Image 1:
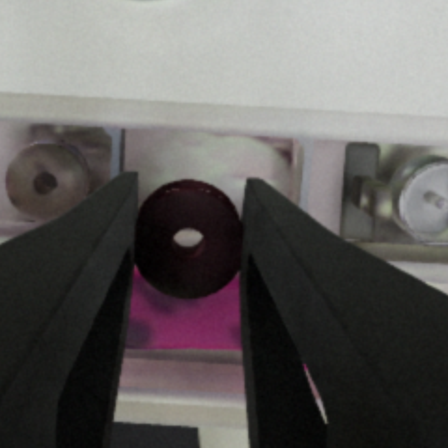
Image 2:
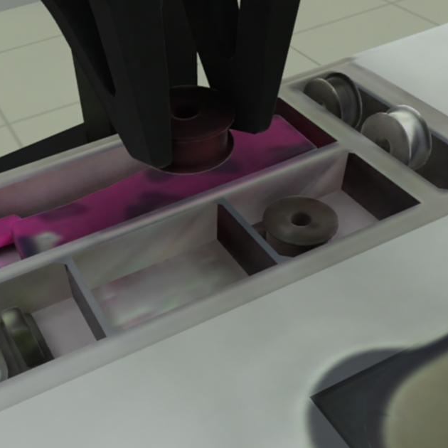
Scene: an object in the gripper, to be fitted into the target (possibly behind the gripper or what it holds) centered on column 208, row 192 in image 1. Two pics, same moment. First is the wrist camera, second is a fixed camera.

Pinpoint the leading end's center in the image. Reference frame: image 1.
(187, 231)
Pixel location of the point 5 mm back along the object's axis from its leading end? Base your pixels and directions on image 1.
(188, 239)
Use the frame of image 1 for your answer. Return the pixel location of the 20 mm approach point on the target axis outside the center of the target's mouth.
(213, 213)
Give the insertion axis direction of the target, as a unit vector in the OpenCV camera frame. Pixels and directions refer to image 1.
[0.03, -0.18, 0.98]
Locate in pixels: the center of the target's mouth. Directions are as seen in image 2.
(171, 259)
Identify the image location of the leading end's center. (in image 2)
(185, 145)
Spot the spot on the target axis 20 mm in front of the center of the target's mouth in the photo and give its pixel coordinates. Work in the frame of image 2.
(167, 198)
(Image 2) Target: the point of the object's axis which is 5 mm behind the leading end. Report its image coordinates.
(185, 125)
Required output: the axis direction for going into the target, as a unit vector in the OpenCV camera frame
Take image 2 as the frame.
[0.08, 0.69, 0.72]
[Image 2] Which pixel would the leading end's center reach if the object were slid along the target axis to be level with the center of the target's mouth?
(189, 250)
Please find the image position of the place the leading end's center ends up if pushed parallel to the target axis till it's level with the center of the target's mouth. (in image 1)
(185, 194)
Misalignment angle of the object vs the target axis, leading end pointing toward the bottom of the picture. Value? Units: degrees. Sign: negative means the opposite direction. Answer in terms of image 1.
0
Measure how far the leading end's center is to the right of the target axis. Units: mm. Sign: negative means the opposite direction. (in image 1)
-5.6
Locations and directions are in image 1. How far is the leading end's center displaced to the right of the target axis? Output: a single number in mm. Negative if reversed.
-5.6
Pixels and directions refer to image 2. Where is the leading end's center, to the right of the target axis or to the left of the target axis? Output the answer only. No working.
right
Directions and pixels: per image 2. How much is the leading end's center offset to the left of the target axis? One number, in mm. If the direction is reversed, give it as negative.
-4.7
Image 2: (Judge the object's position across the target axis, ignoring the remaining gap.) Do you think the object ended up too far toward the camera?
No
